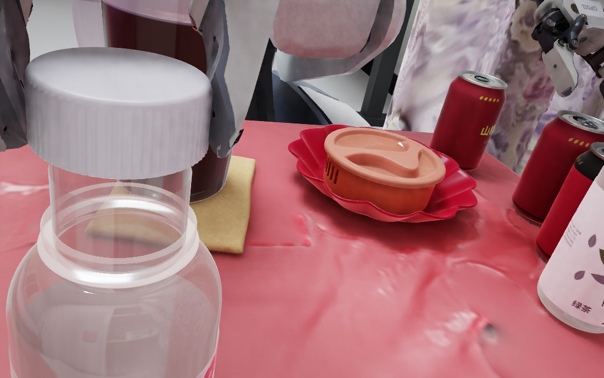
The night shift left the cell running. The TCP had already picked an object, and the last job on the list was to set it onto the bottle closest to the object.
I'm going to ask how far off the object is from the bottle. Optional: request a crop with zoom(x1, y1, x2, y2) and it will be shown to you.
zoom(0, 68, 310, 378)
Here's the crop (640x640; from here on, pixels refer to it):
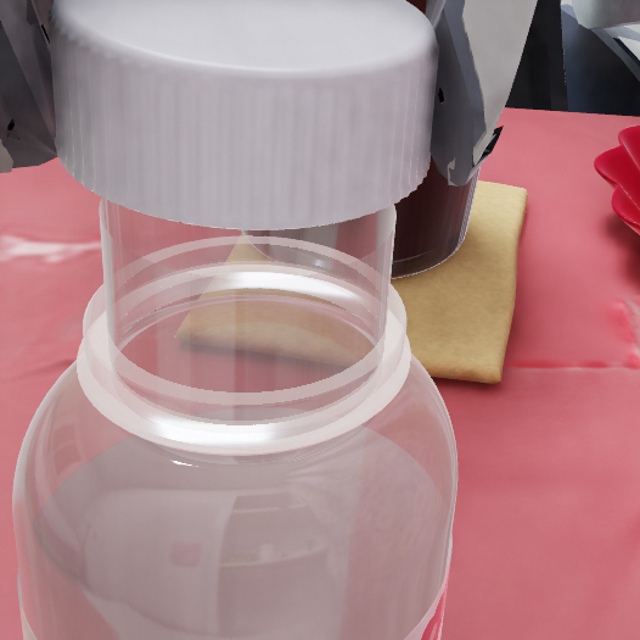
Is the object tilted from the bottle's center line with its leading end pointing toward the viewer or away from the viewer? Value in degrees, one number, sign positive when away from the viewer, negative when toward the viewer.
-1
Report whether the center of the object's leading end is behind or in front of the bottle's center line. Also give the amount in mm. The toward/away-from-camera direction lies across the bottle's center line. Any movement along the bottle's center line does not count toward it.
4 mm in front
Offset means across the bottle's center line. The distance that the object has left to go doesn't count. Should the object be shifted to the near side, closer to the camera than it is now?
No
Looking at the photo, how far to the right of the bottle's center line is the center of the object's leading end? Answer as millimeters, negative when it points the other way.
0
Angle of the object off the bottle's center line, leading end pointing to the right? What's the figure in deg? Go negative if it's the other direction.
0
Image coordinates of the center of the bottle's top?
[253, 309]
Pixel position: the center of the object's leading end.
[254, 147]
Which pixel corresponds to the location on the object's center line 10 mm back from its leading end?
[255, 70]
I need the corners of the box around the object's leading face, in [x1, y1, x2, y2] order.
[56, 81, 429, 232]
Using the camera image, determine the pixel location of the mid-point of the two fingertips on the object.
[259, 204]
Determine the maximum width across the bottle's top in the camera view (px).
326
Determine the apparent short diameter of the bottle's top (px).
174
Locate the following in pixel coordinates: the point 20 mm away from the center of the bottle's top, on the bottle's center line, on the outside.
[255, 180]
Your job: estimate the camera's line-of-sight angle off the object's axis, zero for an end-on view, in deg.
65
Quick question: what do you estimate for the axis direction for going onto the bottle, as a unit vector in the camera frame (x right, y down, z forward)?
[-0.19, 0.86, 0.48]
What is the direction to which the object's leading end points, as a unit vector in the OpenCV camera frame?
[-0.18, 0.86, 0.47]
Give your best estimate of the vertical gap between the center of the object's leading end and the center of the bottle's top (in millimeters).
27
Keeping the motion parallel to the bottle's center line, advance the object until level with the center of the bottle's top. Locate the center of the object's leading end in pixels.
[251, 326]
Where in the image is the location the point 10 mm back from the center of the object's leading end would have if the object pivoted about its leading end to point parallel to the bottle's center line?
[255, 70]
